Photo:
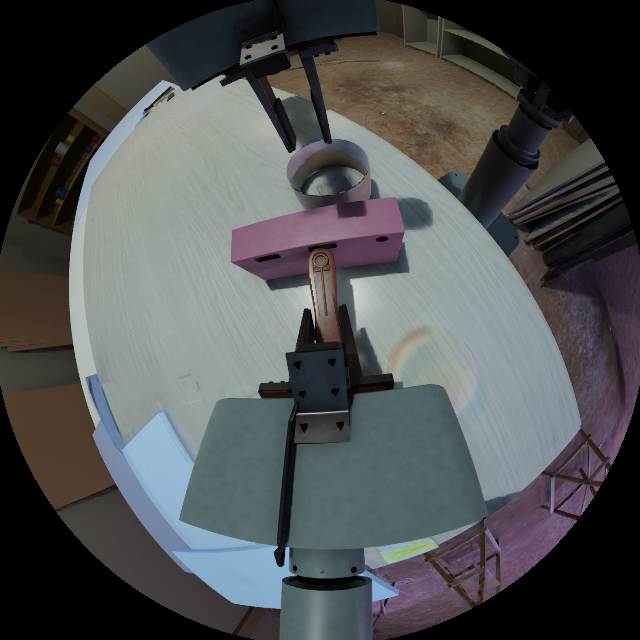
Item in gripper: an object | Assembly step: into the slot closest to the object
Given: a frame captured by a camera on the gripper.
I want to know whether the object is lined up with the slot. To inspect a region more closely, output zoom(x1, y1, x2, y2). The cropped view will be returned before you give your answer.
zoom(250, 240, 380, 370)
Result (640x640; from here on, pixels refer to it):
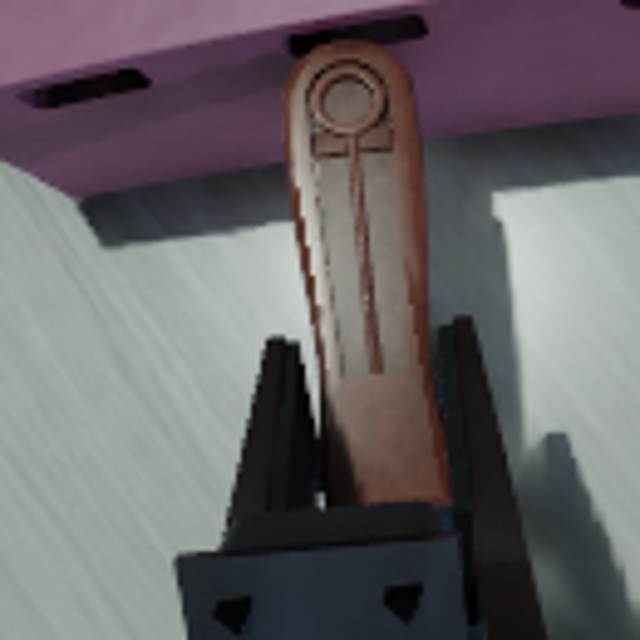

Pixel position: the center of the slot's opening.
(354, 37)

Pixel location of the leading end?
(343, 45)

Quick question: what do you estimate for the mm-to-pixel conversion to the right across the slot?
4.7

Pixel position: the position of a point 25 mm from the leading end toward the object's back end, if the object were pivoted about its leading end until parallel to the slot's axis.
(353, 155)

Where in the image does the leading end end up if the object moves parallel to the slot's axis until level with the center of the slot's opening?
(343, 45)

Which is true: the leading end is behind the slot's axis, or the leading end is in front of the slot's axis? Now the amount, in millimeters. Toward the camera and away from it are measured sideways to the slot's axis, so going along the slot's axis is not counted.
Hard to tell from this view: probably between 0.0 mm and 11.0 mm behind. I'd look again from closer, or from another side.

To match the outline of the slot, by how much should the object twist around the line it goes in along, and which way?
Anticlockwise, 7°.

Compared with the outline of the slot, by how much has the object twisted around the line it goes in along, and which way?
Clockwise, 7°.
